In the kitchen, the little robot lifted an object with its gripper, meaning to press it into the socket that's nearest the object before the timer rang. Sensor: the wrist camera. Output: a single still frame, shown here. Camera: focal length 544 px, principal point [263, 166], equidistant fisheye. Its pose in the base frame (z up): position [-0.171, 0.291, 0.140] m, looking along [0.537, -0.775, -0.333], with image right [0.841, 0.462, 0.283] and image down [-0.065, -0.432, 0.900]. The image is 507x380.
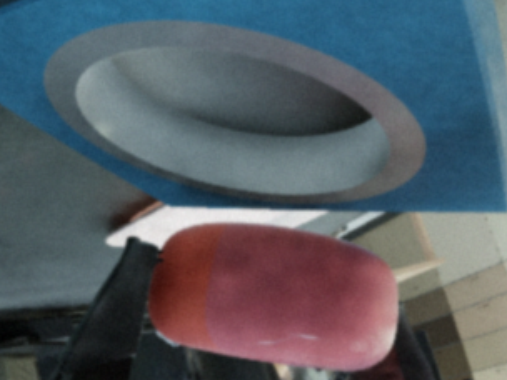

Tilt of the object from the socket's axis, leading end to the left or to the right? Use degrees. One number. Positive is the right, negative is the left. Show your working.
Leading end at [281, 250]
20 mm back along its center line: [268, 332]
If it were straight, that would be at [267, 331]
The difference has a component of 1.6 px to the right
At about 4.25 px/mm, that's 1.6 / 4.25 = 0.4 mm
Its back end leans asin(0.4 / 20) = 1° that way, so its leading end points to the left
So: -1
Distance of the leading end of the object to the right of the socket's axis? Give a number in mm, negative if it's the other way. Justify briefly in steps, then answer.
Leading end at [281, 250], socket at [229, 138]
Gap along the axis ≈ 14.2 mm
Pushed straight in, it lands at [291, 196]
Its miss has a component of 71.3 px to the right
Scale that way ≈ 4.45 px/mm
Offset = 71.3 / 4.45 = 16.0 mm
So: 16.0
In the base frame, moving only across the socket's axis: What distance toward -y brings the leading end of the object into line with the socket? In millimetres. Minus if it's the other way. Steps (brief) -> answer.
Move to the right ≈ -16.0 mm, along [0.81, 0.37, 0.45]
Move away from the viewer ≈ -29.1 mm, along [0.42, -0.91, -0.02]
y: -16.0 × 0.37 + -29.1 × -0.91 = 20.6 mm
So: -20.6
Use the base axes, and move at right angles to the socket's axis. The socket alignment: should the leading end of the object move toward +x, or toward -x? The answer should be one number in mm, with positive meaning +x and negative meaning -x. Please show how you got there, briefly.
Move to the right ≈ -16.0 mm, along [0.81, 0.37, 0.45]
Move away from the viewer ≈ -29.1 mm, along [0.42, -0.91, -0.02]
x: -16.0 × 0.81 + -29.1 × 0.42 = -25.2 mm
So: -25.2
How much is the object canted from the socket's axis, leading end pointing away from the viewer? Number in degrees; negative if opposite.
1
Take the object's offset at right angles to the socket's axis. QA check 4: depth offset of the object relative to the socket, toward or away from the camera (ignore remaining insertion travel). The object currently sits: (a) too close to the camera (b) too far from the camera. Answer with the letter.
b
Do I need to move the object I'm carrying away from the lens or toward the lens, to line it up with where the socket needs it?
I need to move it toward the lens.
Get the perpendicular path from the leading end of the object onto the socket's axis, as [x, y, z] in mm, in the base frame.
[-25.4, 20.4, -6.7]
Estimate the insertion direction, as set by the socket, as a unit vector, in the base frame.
[0.40, 0.20, -0.89]
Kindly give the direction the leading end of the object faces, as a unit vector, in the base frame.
[0.39, 0.19, -0.90]
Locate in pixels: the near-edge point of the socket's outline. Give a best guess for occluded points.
[231, 52]
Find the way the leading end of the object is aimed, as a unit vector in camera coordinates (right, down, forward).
[0.16, -0.92, 0.37]
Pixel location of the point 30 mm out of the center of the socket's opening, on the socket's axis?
[197, 285]
